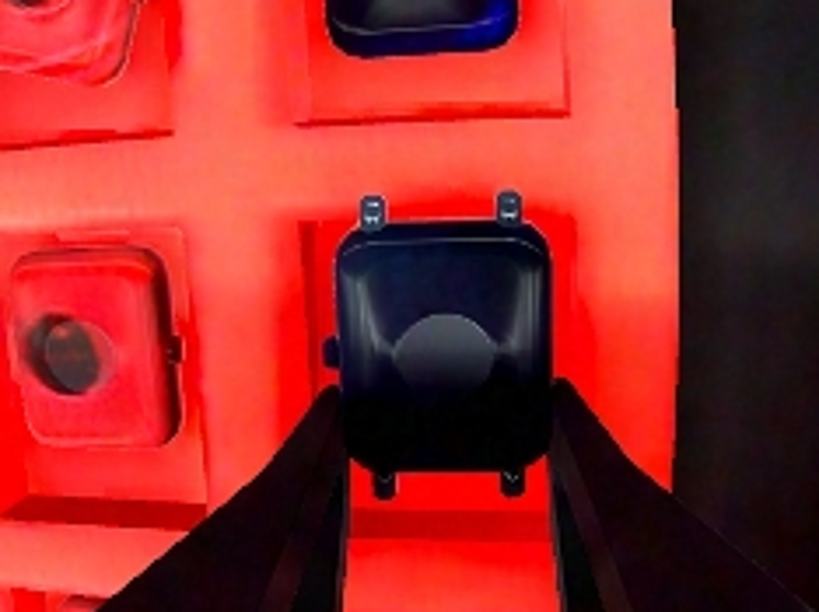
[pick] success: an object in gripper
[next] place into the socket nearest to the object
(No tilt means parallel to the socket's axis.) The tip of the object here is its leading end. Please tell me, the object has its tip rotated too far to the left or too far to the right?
Too far to the left.
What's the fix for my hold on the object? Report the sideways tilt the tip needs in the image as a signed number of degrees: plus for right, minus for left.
6°
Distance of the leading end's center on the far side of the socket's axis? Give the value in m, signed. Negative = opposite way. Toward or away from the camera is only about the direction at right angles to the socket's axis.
-0.0111
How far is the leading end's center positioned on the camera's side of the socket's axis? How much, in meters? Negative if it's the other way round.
0.0111
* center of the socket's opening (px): (441, 386)
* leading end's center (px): (445, 342)
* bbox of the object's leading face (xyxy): [334, 213, 549, 461]
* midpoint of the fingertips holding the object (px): (447, 409)
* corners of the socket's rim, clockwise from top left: (297, 219), (577, 213), (575, 543), (318, 537)
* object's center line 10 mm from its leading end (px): (445, 358)
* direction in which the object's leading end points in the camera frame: [0.10, -0.22, 0.97]
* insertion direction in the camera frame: [0.20, -0.22, 0.95]
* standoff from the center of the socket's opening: 0.0117 m
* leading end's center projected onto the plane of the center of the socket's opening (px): (452, 325)
